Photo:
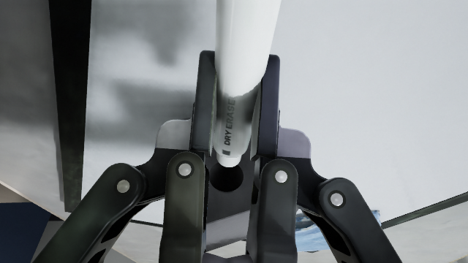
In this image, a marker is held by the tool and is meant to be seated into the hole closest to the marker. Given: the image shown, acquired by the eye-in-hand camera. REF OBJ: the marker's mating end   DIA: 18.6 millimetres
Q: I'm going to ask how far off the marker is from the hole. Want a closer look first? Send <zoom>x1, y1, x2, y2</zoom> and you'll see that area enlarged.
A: <zoom>150, 80, 300, 230</zoom>
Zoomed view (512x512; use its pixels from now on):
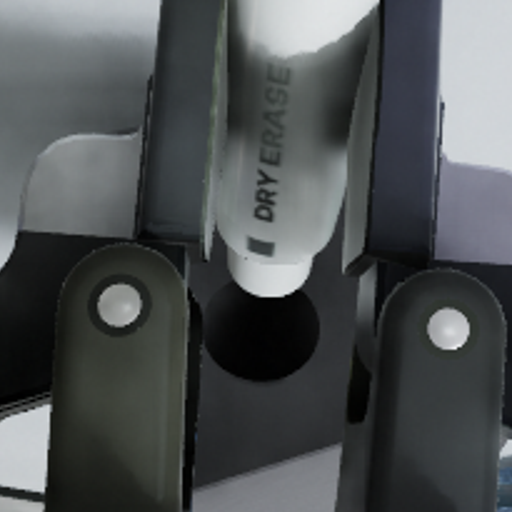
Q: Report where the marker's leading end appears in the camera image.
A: (269, 263)
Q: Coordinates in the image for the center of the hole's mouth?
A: (260, 326)
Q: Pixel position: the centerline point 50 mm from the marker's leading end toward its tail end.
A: (296, 43)
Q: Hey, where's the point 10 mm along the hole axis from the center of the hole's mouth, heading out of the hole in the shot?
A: (263, 297)
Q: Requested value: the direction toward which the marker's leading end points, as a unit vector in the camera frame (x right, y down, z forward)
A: [-0.08, 0.59, 0.80]
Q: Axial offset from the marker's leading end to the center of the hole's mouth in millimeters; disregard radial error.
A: 17.8 mm
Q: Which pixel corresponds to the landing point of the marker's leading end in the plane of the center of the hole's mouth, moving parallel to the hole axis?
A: (264, 316)
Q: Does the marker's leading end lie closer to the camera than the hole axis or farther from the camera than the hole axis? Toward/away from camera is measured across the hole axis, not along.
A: farther
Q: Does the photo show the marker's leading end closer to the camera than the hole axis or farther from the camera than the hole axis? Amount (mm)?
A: farther, 1.9 mm
